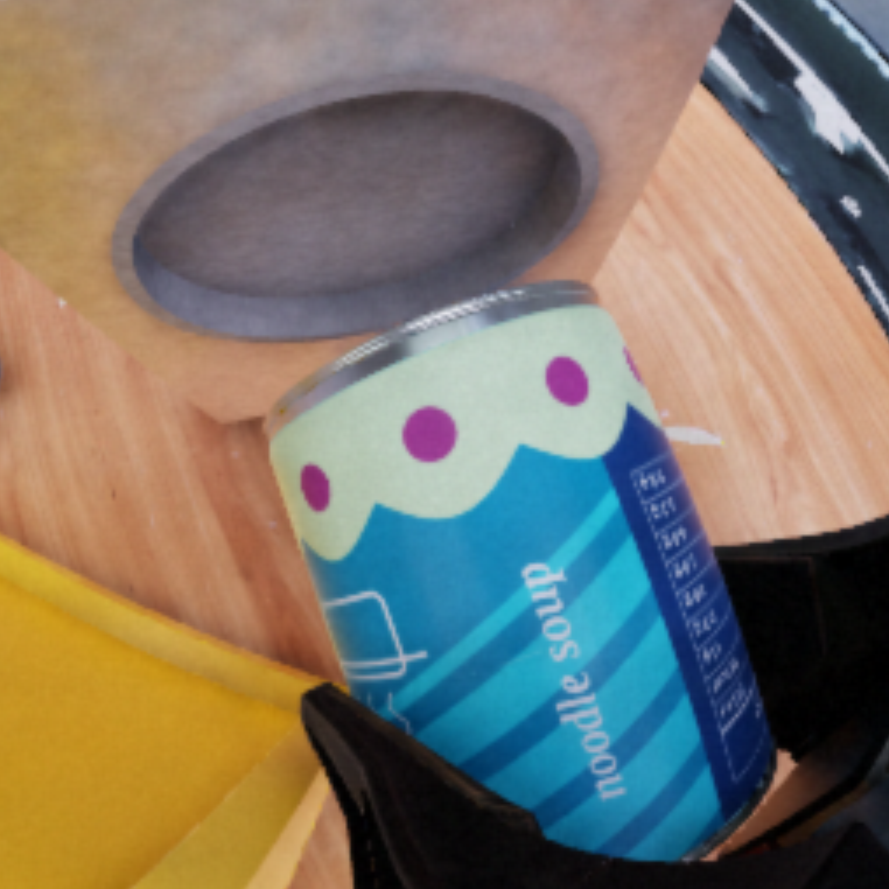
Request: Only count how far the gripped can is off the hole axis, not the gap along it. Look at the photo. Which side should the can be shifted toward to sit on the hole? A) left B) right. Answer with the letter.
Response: A
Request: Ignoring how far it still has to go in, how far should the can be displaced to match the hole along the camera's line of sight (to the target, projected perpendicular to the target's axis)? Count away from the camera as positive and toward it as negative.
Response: -33 mm
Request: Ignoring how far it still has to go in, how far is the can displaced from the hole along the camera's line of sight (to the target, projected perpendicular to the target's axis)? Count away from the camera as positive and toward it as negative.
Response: +33 mm
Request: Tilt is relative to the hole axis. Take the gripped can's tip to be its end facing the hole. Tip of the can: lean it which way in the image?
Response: Right
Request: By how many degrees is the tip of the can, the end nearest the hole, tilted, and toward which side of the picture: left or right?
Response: 8° to the left
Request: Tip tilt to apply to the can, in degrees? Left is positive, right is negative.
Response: -8°
